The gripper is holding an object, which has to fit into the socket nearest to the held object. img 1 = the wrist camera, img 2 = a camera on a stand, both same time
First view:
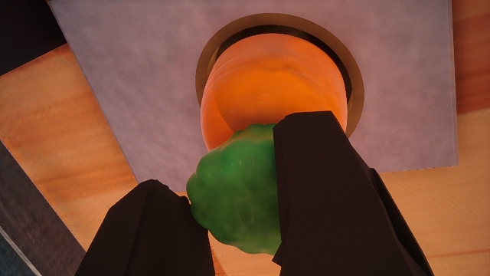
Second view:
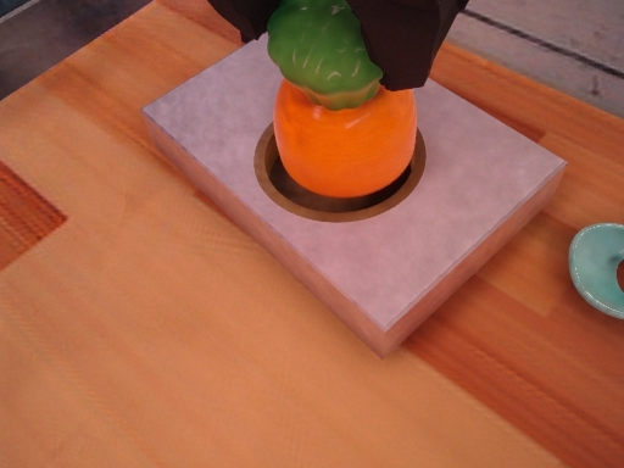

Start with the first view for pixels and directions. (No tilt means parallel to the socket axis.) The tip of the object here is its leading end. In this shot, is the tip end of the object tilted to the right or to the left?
It's tilted to the left.

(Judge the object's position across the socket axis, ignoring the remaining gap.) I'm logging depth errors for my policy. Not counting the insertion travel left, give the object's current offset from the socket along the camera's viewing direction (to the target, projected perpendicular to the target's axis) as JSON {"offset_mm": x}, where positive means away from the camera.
{"offset_mm": -2}

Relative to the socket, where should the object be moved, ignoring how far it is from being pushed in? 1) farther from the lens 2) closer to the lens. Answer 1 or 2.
1

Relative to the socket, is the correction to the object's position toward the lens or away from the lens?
Away from the lens

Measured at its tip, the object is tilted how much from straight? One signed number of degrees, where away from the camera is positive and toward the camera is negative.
-4°

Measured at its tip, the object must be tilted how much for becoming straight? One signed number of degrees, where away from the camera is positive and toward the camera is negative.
+4°

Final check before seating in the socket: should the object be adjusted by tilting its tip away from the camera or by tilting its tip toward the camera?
It should be adjusted by tilting its tip 4° away from the camera.
